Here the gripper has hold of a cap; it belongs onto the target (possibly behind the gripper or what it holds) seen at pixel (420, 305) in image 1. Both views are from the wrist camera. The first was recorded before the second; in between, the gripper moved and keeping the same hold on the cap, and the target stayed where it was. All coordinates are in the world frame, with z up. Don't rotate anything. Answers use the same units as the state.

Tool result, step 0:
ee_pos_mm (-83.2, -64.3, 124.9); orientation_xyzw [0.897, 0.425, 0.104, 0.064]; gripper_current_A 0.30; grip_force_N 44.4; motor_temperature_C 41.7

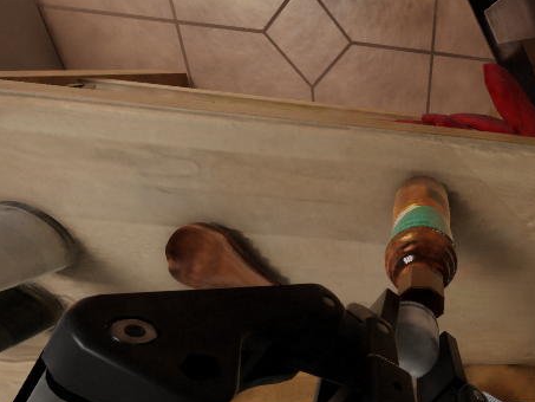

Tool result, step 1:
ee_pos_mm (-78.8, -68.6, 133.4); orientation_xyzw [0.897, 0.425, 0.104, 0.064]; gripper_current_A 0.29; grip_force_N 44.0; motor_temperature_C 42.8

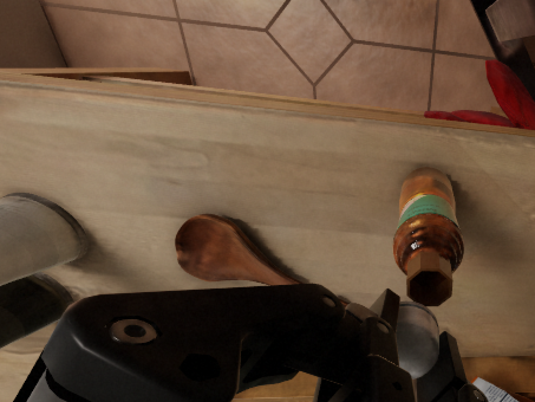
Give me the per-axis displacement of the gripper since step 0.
(4.4, -4.3, 8.5)
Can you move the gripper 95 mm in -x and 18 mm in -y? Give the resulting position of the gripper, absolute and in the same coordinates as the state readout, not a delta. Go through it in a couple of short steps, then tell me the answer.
Now at (-78.8, -68.6, 133.4)
Move by (-95.0, -18.0, 0.0)
x: -78.8 - 95.0 = -173.8
y: -68.6 - 18.0 = -86.6
z: 133.4 + 0.0 = 133.4
Answer: (-173.8, -86.6, 133.4)
